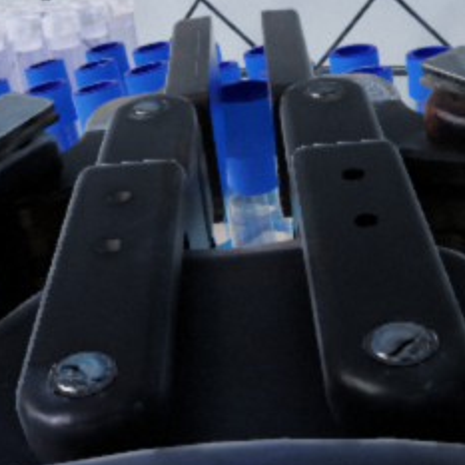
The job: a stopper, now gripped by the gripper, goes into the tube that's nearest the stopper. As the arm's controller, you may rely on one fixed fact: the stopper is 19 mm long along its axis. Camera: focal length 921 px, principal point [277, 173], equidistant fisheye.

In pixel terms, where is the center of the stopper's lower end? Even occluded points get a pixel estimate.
[255, 185]
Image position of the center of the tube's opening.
[256, 199]
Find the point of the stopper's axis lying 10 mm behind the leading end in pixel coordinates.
[249, 136]
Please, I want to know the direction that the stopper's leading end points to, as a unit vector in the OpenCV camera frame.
[0.11, 0.92, 0.38]
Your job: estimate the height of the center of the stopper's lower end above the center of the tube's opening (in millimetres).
2.7
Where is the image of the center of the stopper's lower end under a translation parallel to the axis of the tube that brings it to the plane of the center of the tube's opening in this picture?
[257, 199]
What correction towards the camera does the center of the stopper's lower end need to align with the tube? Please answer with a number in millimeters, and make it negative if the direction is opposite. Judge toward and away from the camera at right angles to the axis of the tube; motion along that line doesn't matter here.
-0.1
